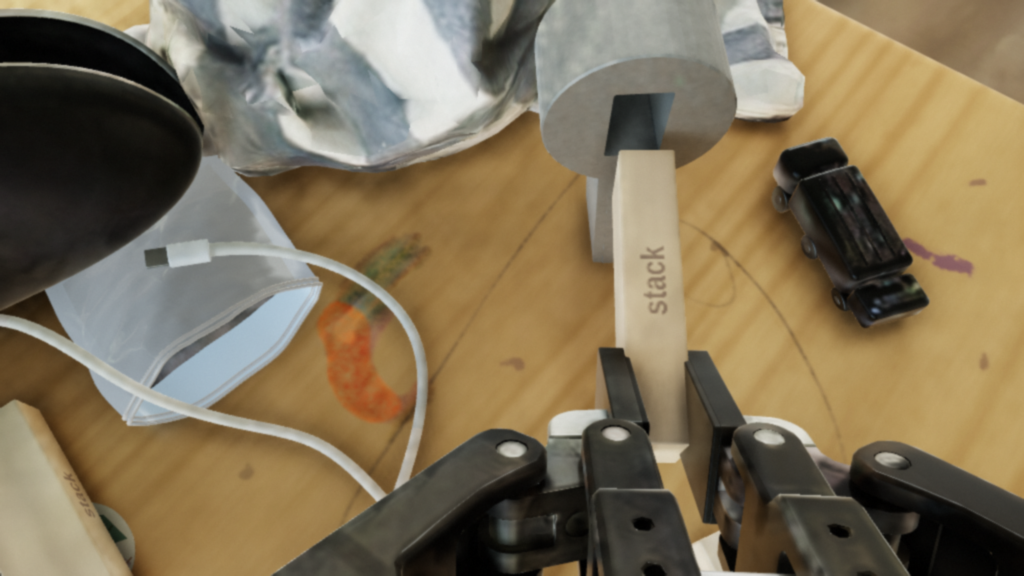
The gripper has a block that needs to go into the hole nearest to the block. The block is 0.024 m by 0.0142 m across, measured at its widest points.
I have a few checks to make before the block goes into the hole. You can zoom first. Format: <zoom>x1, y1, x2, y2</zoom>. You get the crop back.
<zoom>410, 0, 940, 530</zoom>
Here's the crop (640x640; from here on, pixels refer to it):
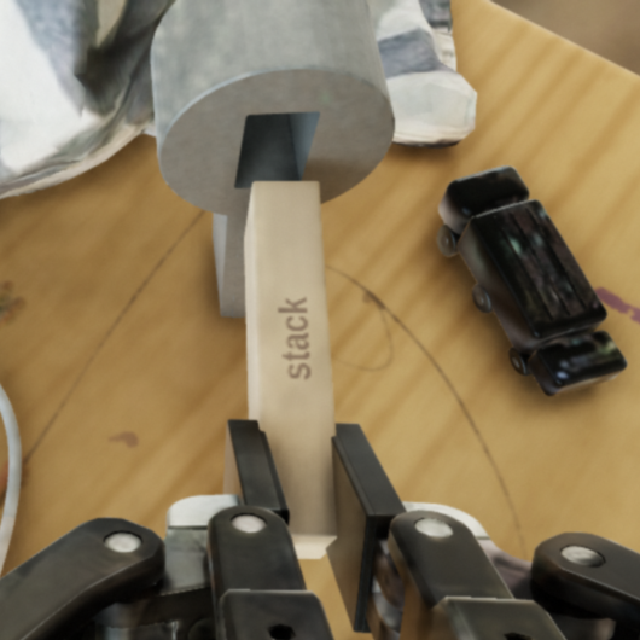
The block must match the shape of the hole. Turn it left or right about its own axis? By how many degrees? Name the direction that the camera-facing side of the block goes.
right, 2°
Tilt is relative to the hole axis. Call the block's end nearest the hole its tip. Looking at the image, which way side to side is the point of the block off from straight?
Right
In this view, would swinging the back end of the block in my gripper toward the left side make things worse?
Yes
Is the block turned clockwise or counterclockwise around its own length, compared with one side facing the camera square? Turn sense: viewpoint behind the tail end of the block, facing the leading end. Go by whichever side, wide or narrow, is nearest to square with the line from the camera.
clockwise
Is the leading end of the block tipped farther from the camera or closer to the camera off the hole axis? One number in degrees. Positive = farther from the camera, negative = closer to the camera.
-1
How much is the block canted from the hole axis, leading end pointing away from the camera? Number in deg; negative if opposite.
-1
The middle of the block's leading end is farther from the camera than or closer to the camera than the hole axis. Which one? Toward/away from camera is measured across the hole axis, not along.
farther
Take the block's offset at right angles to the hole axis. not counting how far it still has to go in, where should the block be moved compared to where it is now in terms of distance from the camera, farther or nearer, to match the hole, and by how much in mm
nearer, 12.2 mm
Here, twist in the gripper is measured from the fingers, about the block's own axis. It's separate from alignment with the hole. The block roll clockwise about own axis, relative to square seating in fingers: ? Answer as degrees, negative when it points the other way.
-2
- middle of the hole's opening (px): (274, 152)
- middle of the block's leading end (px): (279, 210)
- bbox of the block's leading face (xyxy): [243, 179, 319, 237]
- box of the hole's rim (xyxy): [234, 111, 320, 188]
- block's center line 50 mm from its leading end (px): (288, 421)
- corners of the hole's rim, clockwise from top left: (246, 114), (320, 111), (299, 185), (234, 188)
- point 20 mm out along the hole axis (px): (286, 230)
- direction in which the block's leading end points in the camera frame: [0.03, -0.92, 0.39]
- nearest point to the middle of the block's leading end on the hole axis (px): (278, 178)
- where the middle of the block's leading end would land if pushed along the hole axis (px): (275, 185)
